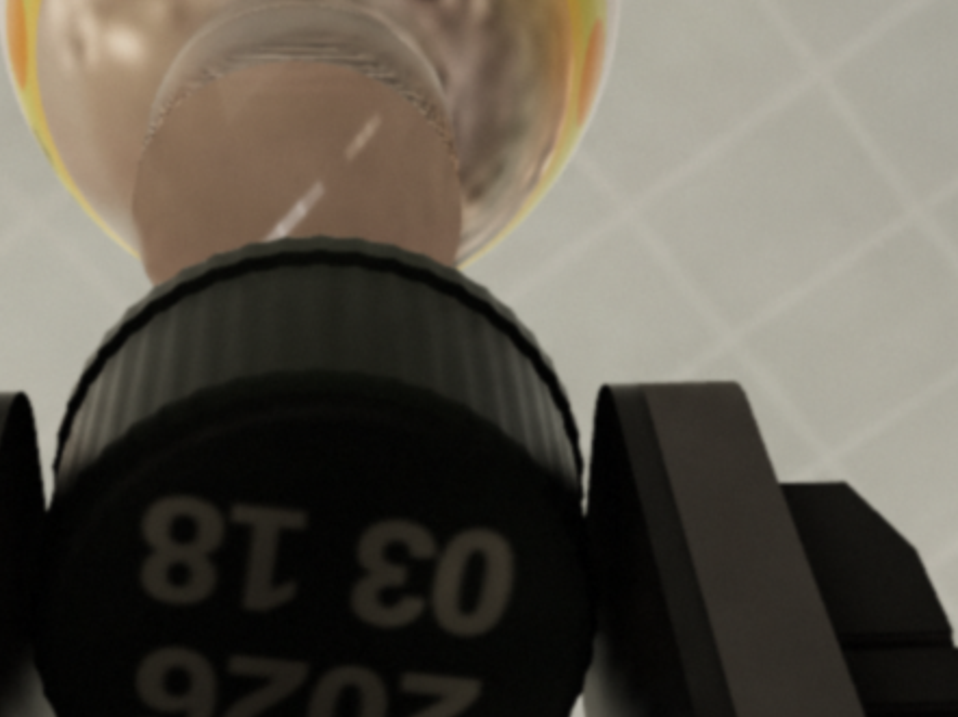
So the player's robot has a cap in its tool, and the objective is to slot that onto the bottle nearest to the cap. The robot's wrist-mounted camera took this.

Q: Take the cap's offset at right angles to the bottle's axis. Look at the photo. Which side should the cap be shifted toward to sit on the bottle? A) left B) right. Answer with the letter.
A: A

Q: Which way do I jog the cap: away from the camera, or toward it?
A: toward

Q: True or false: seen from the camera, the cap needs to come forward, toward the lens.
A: True

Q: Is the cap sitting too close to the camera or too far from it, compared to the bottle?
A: Too far

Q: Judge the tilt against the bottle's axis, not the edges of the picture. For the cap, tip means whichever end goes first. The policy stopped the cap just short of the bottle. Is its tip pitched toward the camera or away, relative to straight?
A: Its tip is pitched away from the camera.
